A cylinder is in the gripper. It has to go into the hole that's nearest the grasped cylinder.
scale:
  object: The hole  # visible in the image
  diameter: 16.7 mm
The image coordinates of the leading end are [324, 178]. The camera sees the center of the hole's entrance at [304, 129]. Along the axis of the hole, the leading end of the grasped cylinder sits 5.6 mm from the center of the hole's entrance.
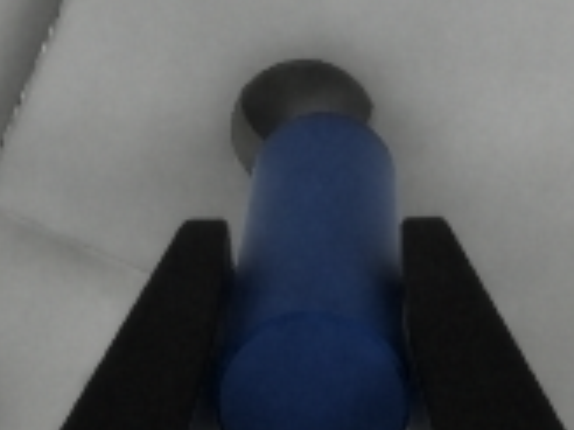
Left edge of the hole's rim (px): [231, 125]
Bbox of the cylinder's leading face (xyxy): [253, 110, 395, 244]
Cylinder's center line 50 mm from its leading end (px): [313, 400]
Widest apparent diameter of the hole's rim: 146 px
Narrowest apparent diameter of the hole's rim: 137 px
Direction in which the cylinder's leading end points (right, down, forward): [0.05, -0.19, 0.98]
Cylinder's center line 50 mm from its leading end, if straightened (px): [315, 407]
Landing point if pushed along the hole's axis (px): [325, 160]
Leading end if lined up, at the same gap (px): [302, 146]
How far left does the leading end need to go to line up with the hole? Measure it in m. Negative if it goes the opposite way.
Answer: 0.0026
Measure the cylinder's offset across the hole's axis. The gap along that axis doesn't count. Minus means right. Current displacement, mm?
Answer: -2.6 mm
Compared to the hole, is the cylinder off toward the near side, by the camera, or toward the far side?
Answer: Toward the far side, 3.5 mm.
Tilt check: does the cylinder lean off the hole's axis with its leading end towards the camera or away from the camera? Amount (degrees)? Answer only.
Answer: Away, 1°
